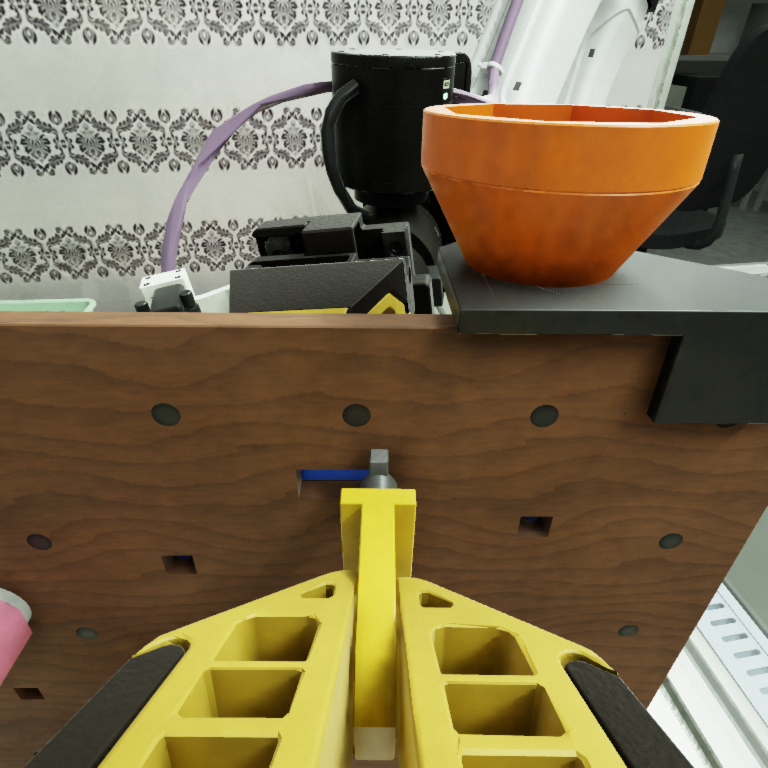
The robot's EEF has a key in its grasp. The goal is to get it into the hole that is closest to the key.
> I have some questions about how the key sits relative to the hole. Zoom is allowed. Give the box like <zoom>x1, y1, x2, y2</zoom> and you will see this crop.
<zoom>180, 368, 580, 768</zoom>
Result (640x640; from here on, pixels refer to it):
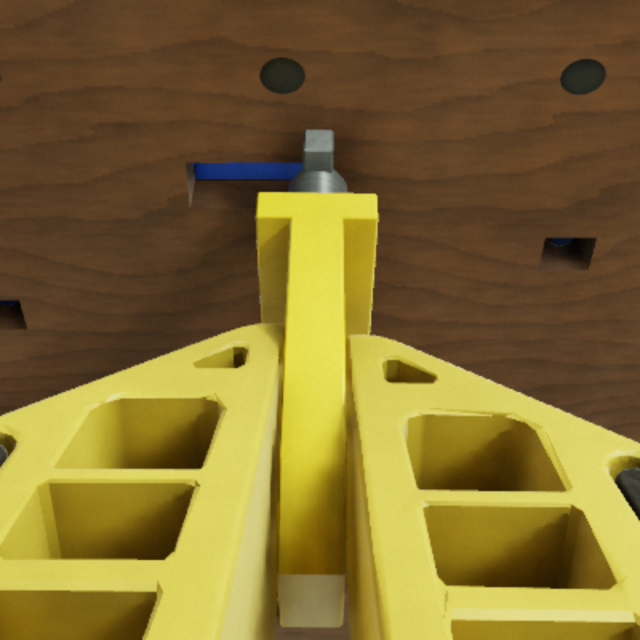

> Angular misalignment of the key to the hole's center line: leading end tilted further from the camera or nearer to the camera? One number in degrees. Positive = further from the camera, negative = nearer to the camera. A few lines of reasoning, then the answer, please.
If it were straight, the key would be seen about 43° from end-on
It's seen about 46° from end-on
Its back end leans 46 - 43 = 3° further from the camera, so its leading end points nearer to the camera
Final answer: -3

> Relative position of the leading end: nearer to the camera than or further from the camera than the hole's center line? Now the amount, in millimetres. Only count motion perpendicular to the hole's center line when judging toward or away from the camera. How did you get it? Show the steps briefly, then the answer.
Leading end at (318, 170), hole at (250, 185)
Gap along the axis ≈ 2.1 mm
Pushed straight in, it lands at (318, 159)
Its miss has a component of 28.0 px nearer to the camera
Scale that way ≈ 5.12 px/mm
Offset = 28.0 / 5.12 = 5.5 mm
Final answer: nearer, 5.5 mm

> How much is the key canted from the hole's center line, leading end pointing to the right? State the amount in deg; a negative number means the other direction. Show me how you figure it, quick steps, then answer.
Leading end at (318, 170)
50 mm back along its center line: (311, 567)
If it were straight, that would be at (321, 554)
The difference has a component of 8.3 px to the left
At about 10.92 px/mm, that's 8.3 / 10.92 = 0.8 mm
Its back end leans asin(0.8 / 50) = 1° that way, so its leading end points to the right
Final answer: 1

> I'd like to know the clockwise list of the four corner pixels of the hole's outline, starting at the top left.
(186, 162), (311, 163), (311, 207), (190, 207)

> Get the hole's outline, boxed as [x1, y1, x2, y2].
[186, 162, 311, 207]

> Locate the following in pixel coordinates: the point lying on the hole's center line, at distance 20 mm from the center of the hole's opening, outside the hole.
(240, 299)

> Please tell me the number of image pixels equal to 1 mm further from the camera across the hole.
5.0

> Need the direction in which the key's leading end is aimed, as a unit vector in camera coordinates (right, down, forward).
[0.00, -0.60, 0.80]

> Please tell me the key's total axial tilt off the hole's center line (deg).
3 degrees
